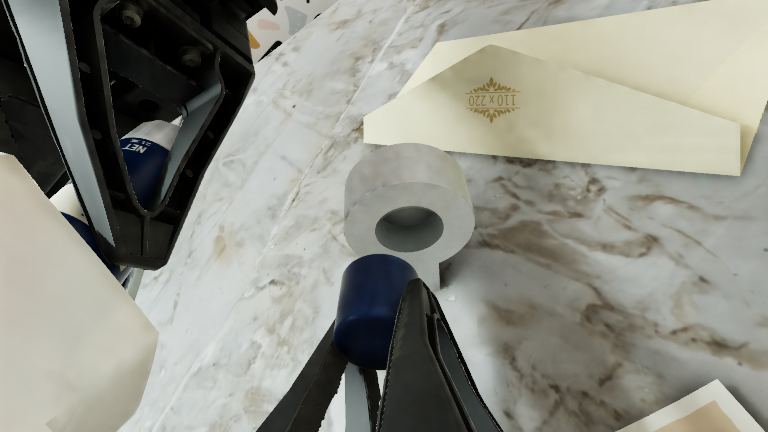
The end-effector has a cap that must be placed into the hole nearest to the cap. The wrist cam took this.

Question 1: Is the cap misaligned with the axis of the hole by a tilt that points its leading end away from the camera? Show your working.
Leading end at (380, 283)
20 mm back along its center line: (378, 330)
If it were straight, that would be at (383, 337)
The difference has a component of 6.5 px towards the camera
At about 1.67 px/mm, that's 6.5 / 1.67 = 3.9 mm
Its tail end leans asin(3.9 / 20) = 11° that way, so its leading end points away from the camera
=> yes
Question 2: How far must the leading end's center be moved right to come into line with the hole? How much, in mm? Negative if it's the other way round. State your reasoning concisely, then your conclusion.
Leading end at (380, 283), hole at (409, 230)
Gap along the axis ≈ 30.9 mm
Pushed straight in, it lands at (377, 216)
Its miss has a component of 30.7 px left
Scale that way ≈ 2.55 px/mm
Offset = 30.7 / 2.55 = 12.0 mm
=> 12.0
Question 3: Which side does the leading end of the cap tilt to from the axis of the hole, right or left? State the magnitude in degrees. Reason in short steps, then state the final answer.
Leading end at (380, 283)
20 mm back along its center line: (378, 330)
If it were straight, that would be at (383, 337)
The difference has a component of 3.8 px left
At about 3.34 px/mm, that's 3.8 / 3.34 = 1.1 mm
Its tail end leans asin(1.1 / 20) = 3° that way, so its leading end points right
=> 3° right
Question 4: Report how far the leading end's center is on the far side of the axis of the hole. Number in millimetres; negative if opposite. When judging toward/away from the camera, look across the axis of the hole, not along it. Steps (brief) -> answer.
Leading end at (380, 283), hole at (409, 230)
Gap along the axis ≈ 30.9 mm
Pushed straight in, it lands at (377, 216)
Its miss has a component of 16.2 px towards the camera
Scale that way ≈ 1.74 px/mm
Offset = 16.2 / 1.74 = 9.3 mm
=> -9.3
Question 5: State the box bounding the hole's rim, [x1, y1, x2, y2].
[375, 206, 443, 252]
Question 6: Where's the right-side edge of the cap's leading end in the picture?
(419, 281)
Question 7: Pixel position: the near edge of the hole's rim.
(408, 206)
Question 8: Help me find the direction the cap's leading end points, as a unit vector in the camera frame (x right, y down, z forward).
[0.03, -0.57, 0.82]
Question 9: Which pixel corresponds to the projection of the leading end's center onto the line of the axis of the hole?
(416, 296)
